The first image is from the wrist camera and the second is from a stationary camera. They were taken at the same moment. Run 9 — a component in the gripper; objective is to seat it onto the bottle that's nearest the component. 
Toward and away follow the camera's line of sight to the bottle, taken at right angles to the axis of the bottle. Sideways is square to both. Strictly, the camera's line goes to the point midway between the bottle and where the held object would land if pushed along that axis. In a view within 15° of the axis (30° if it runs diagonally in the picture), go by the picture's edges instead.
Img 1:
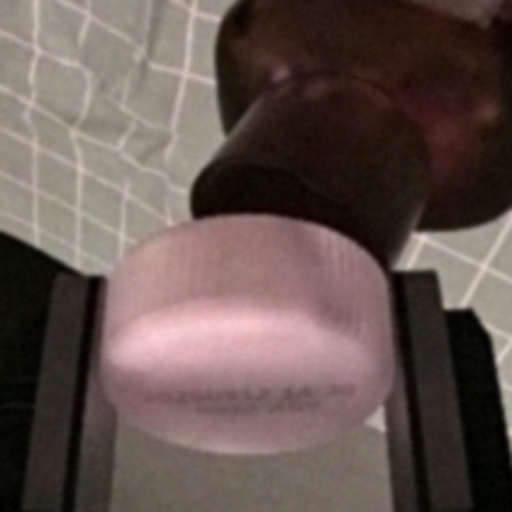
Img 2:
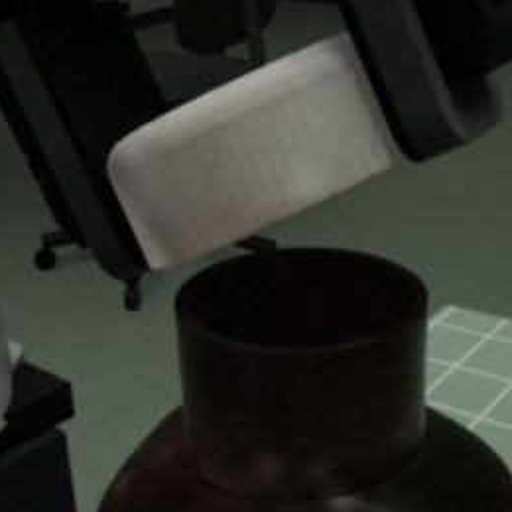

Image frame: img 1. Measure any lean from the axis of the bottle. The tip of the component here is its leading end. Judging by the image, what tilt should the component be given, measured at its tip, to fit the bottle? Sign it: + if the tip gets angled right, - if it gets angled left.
26°
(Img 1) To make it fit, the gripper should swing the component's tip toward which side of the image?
Right
